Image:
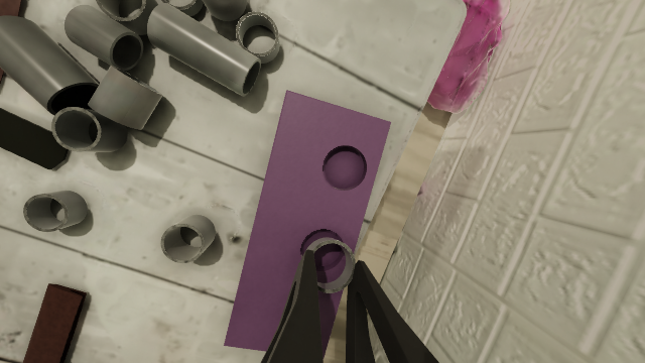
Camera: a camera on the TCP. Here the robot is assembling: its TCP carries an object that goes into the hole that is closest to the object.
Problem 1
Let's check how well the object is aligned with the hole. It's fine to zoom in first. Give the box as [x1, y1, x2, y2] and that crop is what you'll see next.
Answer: [270, 210, 380, 320]
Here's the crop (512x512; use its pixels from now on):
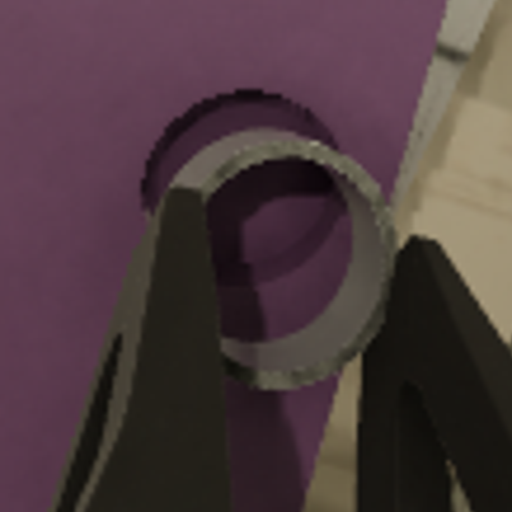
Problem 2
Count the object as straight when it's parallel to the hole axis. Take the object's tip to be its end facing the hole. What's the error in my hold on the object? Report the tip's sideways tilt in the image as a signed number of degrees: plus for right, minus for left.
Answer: -10°
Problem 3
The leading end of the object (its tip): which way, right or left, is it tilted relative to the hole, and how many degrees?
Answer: Left, 10°
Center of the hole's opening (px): (244, 189)
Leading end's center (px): (261, 241)
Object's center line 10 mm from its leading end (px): (284, 261)
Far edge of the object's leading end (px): (298, 347)
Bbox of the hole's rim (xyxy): [142, 91, 344, 285]
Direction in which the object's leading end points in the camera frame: [-0.24, 0.10, 0.96]
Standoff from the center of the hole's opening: 16 mm
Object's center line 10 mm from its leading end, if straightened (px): (274, 281)
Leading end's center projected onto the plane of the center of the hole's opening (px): (245, 189)
